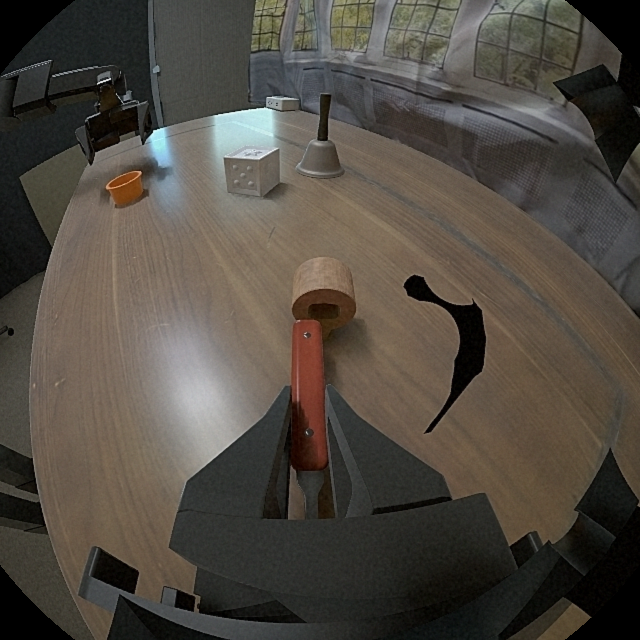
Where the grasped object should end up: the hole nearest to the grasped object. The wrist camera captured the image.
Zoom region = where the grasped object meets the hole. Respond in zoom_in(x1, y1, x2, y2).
zoom_in(240, 250, 400, 410)
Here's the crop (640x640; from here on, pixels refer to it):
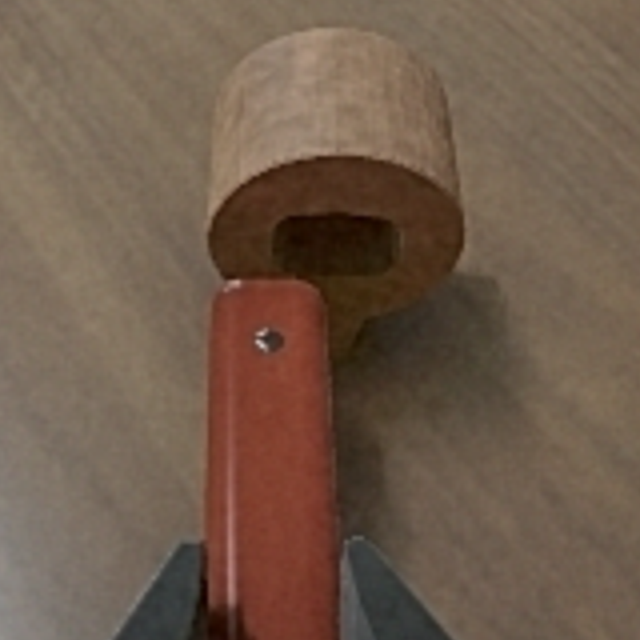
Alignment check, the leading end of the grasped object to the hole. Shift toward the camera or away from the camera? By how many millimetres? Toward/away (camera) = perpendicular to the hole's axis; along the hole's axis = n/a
3.2 mm toward
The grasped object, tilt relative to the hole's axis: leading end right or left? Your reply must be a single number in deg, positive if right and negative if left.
-1.2
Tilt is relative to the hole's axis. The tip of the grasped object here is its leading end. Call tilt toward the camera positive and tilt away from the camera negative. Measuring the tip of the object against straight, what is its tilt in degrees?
-3.2°
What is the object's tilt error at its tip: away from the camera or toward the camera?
The tip is off by 3.2° away from the camera.
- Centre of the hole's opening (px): (336, 245)
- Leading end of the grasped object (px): (267, 291)
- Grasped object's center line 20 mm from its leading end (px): (268, 399)
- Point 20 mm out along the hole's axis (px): (339, 352)
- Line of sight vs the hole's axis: 49.7°
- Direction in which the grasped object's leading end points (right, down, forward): [-0.04, -0.75, 0.67]
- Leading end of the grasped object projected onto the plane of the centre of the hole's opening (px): (268, 259)
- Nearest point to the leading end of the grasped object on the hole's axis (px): (337, 278)
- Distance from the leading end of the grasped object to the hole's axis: 11.0 mm
